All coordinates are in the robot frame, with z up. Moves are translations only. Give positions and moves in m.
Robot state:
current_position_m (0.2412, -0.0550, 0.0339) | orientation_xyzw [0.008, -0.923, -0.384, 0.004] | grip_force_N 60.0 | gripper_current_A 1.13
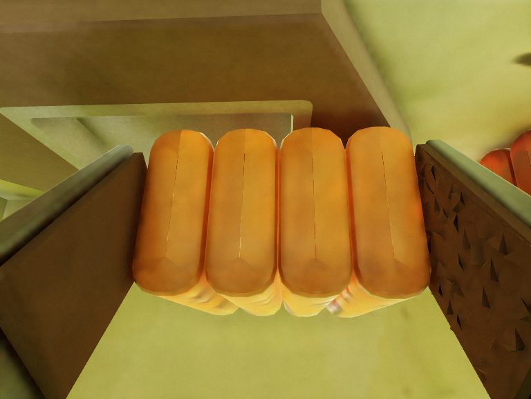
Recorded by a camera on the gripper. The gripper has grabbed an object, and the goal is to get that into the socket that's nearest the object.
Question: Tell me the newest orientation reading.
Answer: [0.008, -0.923, -0.384, 0.004]
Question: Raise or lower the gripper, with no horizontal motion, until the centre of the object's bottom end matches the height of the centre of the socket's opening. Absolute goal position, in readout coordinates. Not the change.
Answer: (0.2412, -0.0550, 0.0281)
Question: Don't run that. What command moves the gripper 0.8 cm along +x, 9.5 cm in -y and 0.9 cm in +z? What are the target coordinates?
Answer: (0.2492, -0.1500, 0.0429)
